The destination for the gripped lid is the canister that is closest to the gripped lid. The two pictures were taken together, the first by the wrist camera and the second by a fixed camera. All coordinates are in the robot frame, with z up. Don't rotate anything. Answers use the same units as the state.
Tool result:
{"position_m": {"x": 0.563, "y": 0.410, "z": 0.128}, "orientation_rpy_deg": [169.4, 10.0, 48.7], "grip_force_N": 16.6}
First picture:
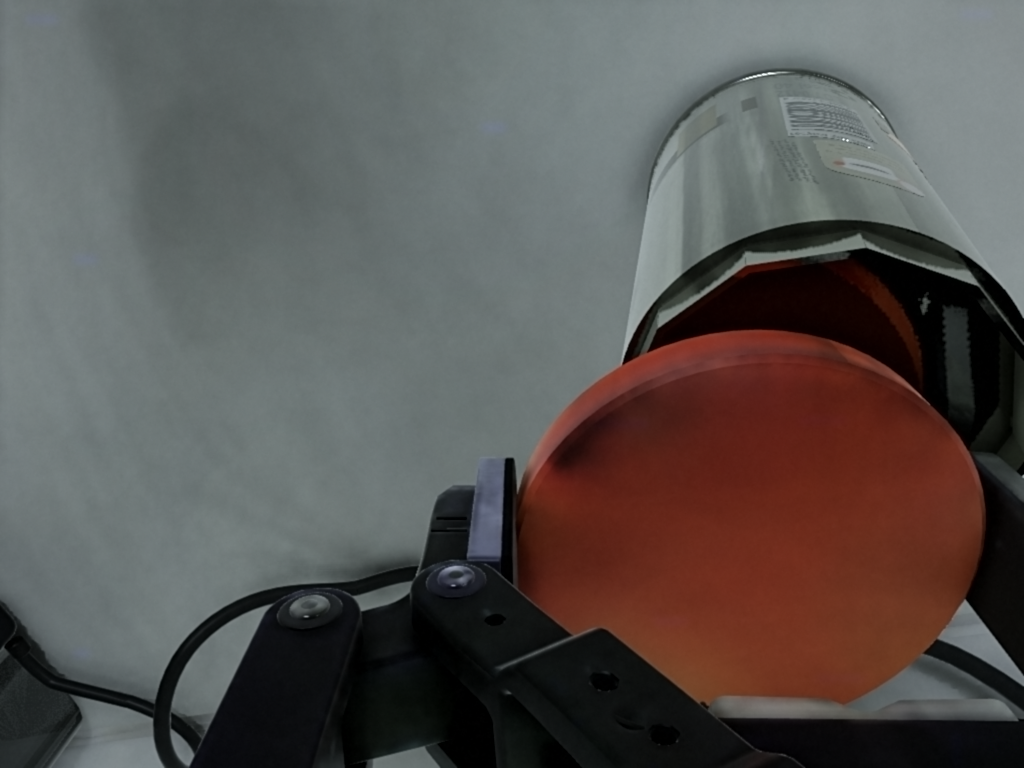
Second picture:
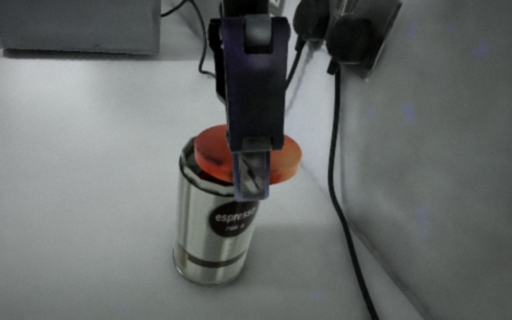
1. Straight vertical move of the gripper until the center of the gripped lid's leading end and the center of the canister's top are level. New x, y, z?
{"x": 0.563, "y": 0.410, "z": 0.116}
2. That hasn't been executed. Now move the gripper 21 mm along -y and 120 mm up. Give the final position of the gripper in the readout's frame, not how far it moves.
{"x": 0.563, "y": 0.389, "z": 0.248}
